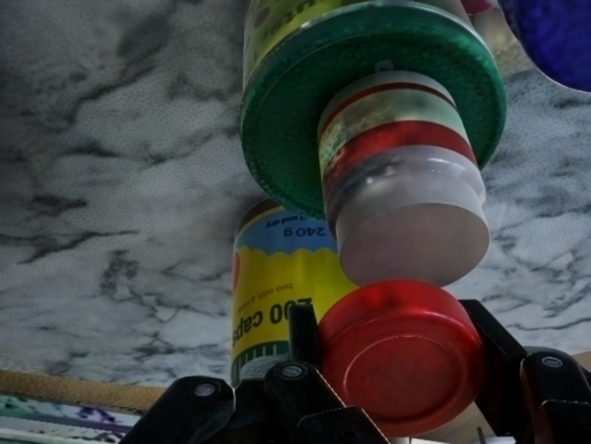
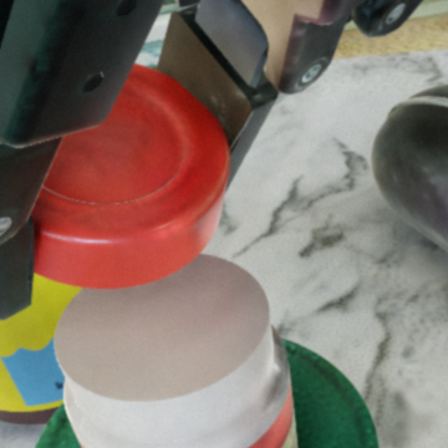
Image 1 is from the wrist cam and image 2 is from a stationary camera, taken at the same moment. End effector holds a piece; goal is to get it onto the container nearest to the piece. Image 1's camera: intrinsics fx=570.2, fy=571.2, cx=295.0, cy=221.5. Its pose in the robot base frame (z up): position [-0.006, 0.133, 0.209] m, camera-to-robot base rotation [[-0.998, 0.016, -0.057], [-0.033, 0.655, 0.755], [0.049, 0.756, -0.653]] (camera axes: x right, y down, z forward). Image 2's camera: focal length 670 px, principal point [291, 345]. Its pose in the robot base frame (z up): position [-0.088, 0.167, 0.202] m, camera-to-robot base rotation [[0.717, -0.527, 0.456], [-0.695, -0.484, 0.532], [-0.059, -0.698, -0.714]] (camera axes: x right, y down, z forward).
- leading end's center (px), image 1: [391, 345]
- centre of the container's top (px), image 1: [414, 254]
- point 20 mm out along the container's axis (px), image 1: [429, 319]
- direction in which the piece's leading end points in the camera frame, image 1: [-0.04, -0.49, 0.87]
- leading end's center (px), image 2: [104, 193]
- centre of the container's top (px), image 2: [161, 318]
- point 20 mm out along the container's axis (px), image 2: [137, 229]
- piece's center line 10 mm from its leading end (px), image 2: [102, 153]
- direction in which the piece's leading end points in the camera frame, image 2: [-0.20, 0.50, 0.84]
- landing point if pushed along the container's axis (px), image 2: [124, 259]
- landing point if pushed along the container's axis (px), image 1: [383, 296]
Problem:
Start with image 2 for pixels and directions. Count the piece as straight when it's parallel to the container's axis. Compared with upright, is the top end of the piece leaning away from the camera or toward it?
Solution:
toward
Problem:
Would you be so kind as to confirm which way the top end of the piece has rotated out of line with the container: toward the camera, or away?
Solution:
Toward
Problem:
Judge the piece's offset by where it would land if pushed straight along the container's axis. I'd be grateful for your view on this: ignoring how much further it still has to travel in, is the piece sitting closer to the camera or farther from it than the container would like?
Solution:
farther
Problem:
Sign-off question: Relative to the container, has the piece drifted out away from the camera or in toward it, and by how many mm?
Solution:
Out away from the camera, 20.4 mm
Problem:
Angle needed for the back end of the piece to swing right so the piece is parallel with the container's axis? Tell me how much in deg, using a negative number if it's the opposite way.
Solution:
-10
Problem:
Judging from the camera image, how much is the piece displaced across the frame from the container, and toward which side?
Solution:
3.7 mm toward the left
